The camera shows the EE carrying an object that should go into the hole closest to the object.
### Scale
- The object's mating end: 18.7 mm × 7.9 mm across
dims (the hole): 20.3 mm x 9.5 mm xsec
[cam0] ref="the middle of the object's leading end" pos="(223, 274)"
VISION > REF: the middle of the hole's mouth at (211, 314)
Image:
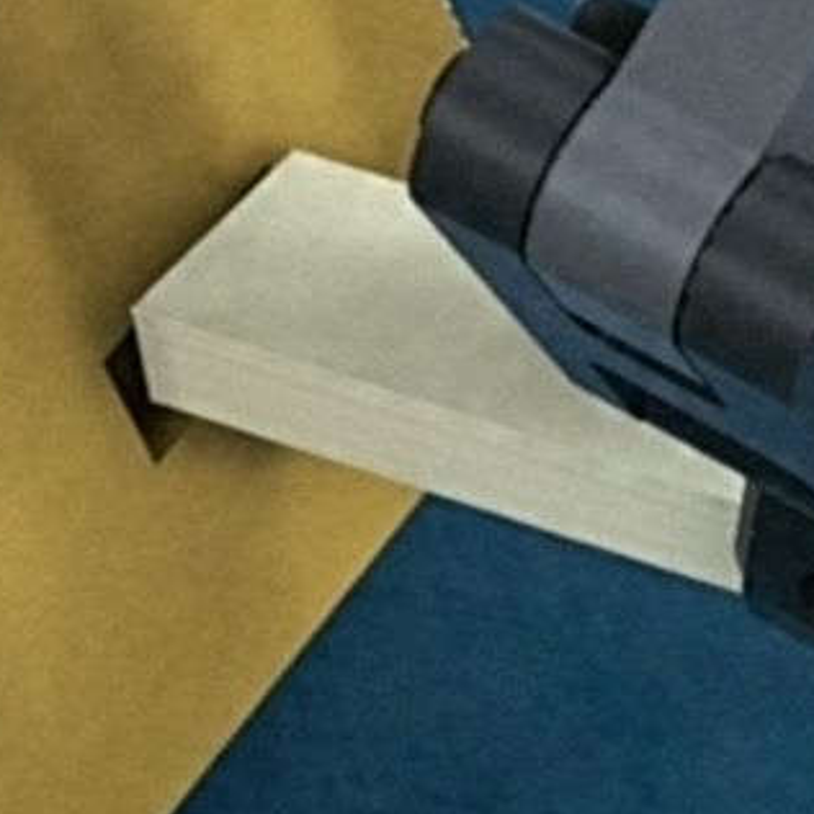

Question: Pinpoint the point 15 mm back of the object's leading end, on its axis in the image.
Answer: (404, 331)
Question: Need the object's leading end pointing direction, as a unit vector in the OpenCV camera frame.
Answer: [-0.81, -0.22, 0.54]
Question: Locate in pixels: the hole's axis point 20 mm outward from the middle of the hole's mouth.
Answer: (437, 345)
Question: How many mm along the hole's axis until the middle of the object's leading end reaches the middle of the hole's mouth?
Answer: 3.0 mm
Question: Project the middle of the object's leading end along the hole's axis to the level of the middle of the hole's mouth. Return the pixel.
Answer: (189, 269)
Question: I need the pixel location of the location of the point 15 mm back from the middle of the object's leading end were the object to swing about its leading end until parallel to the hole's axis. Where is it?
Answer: (392, 297)
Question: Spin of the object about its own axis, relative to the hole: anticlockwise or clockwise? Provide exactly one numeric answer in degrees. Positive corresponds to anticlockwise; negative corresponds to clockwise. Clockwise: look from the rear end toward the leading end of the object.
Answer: -7
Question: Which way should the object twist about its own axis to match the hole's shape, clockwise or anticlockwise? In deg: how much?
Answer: Anticlockwise, 7°
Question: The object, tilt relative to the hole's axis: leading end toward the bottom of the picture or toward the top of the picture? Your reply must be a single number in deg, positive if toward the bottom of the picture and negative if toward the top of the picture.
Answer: -8
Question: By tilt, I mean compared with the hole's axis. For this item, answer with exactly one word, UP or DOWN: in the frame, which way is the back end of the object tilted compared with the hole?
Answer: DOWN
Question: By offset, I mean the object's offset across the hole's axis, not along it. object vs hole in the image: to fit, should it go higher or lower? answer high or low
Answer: low
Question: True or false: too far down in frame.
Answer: False
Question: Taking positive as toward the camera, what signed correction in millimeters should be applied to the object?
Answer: -2.8 mm
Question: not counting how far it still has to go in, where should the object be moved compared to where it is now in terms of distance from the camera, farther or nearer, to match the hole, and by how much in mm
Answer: farther, 2.8 mm
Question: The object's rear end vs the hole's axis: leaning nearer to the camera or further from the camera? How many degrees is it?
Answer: Further, 8°
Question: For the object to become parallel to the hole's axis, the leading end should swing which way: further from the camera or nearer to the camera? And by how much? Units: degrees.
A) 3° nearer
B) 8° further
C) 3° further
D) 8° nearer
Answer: B
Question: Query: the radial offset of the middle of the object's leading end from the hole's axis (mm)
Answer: 4.0 mm
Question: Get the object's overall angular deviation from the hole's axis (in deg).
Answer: 11°
